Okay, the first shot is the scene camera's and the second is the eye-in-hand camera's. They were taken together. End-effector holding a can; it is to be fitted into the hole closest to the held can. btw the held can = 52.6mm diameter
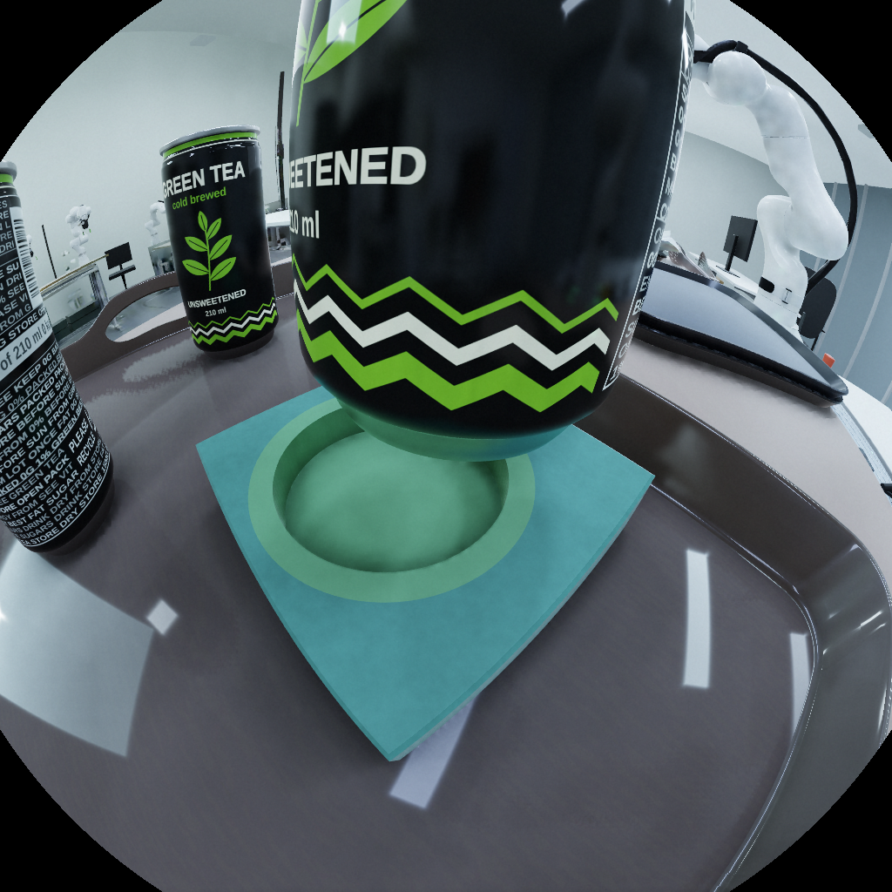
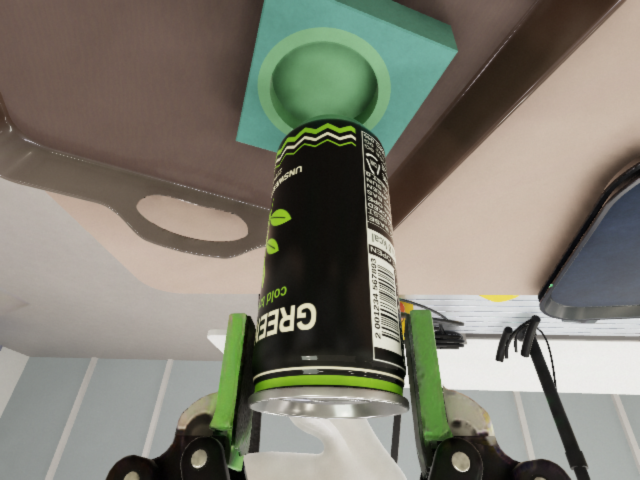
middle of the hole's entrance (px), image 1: (389, 465)
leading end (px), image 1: (455, 381)
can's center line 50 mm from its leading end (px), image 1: (490, 88)
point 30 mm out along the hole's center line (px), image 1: (380, 345)
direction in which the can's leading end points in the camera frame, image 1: [-0.09, 0.75, 0.65]
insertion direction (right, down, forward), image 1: [-0.05, 0.75, 0.66]
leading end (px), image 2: (330, 148)
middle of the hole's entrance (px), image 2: (323, 95)
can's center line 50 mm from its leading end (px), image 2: (329, 232)
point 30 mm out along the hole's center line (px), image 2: (321, 135)
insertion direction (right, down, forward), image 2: [0.05, -0.83, 0.55]
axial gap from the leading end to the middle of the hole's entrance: 24.0 mm
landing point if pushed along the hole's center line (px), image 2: (332, 117)
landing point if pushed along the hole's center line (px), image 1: (449, 474)
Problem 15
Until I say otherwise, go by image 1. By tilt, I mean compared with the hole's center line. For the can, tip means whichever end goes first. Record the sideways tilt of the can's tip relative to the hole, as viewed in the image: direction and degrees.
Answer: Left, 2°
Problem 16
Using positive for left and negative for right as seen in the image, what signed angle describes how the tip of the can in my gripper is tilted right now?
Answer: 2°
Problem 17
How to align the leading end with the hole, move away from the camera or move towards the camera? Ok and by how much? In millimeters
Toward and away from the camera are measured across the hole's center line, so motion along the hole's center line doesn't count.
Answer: away, 2.8 mm
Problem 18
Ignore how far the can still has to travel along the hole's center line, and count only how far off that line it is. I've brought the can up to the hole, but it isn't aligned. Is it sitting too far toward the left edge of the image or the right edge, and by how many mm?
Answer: The right edge, 13.5 mm
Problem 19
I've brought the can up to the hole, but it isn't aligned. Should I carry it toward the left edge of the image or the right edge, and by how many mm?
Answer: The left edge, 13.5 mm
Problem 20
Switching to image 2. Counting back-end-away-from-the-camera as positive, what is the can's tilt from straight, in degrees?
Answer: 2 degrees
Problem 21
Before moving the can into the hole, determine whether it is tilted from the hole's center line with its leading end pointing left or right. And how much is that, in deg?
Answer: left, 1 degree
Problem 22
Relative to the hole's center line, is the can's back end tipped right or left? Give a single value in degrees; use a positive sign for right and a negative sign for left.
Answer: +1
